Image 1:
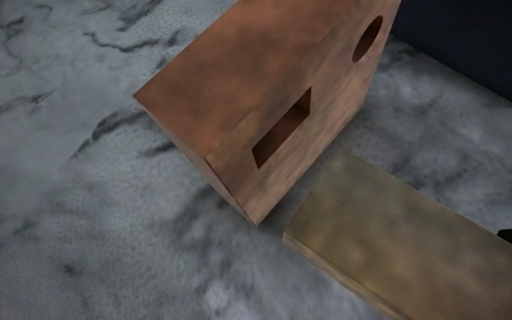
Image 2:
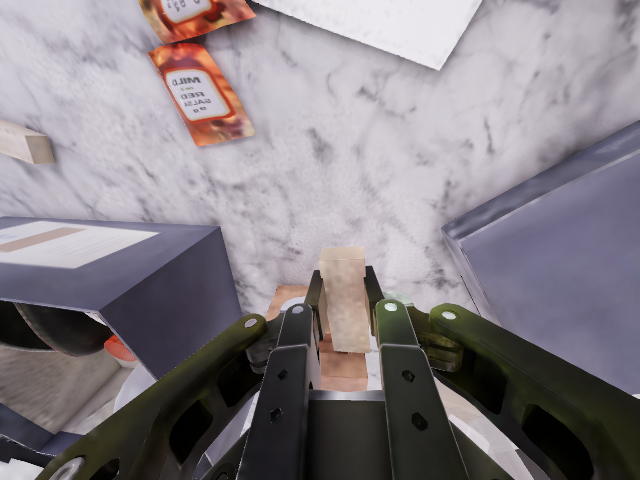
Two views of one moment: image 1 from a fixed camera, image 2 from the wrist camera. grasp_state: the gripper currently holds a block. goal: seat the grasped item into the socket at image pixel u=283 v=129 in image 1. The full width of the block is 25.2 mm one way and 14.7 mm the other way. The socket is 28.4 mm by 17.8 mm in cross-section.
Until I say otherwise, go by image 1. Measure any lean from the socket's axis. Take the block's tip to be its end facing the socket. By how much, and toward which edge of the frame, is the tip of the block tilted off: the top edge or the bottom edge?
6° toward the bottom edge
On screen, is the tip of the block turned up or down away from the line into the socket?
down
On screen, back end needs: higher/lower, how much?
Lower, 6°
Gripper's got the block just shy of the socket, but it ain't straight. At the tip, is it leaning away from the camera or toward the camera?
Toward
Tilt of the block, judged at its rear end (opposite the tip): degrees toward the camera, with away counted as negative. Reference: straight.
-4°
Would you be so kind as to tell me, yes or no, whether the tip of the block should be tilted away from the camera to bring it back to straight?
Yes
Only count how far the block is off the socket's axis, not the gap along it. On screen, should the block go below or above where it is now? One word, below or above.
above
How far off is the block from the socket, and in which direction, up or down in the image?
10.4 mm down
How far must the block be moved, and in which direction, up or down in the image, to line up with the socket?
10.4 mm up
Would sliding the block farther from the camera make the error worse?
No
